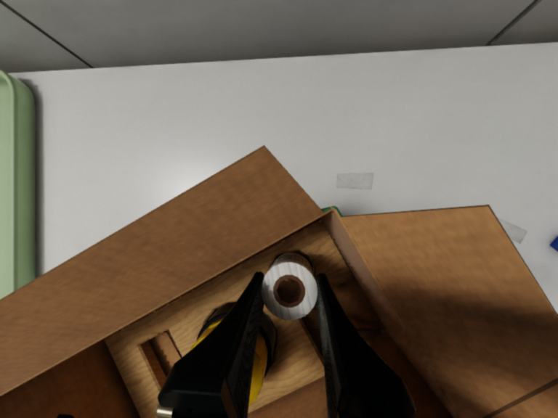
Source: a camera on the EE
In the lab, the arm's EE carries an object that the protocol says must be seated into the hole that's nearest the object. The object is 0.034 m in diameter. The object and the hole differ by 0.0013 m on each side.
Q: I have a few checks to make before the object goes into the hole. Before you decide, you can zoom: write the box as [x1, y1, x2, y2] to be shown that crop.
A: [230, 230, 330, 330]
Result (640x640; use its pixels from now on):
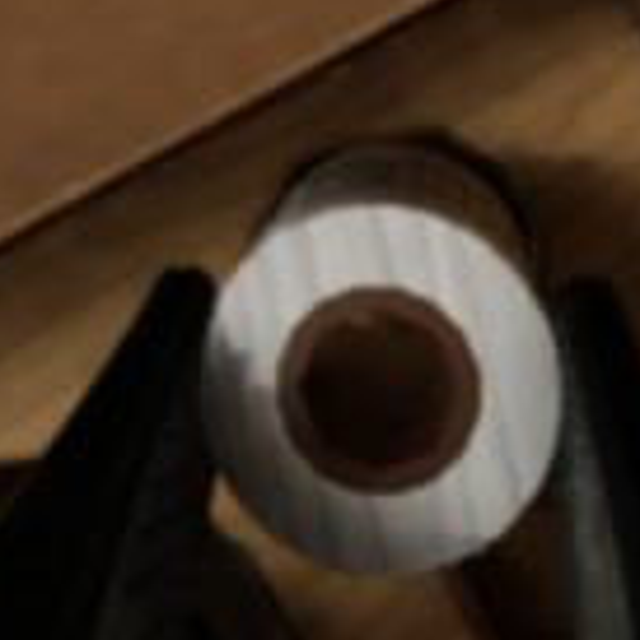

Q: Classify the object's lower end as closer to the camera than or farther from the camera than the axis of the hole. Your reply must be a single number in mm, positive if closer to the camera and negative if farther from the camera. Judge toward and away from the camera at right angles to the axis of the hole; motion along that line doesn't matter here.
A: 0

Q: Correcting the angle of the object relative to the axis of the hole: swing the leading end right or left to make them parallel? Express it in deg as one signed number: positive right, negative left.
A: 0

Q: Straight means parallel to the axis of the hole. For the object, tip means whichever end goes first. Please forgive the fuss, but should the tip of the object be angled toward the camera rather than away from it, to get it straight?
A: Yes

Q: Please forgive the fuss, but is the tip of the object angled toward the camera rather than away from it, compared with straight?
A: No
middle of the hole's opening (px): x=396, y=274
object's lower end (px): x=392, y=280
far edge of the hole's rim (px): x=381, y=424
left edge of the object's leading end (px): x=261, y=263
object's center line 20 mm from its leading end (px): x=387, y=319
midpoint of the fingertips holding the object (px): x=382, y=327
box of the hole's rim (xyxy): [250, 127, 546, 422]
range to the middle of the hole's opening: 18.2 cm
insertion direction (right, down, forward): [0.09, 0.02, 1.00]
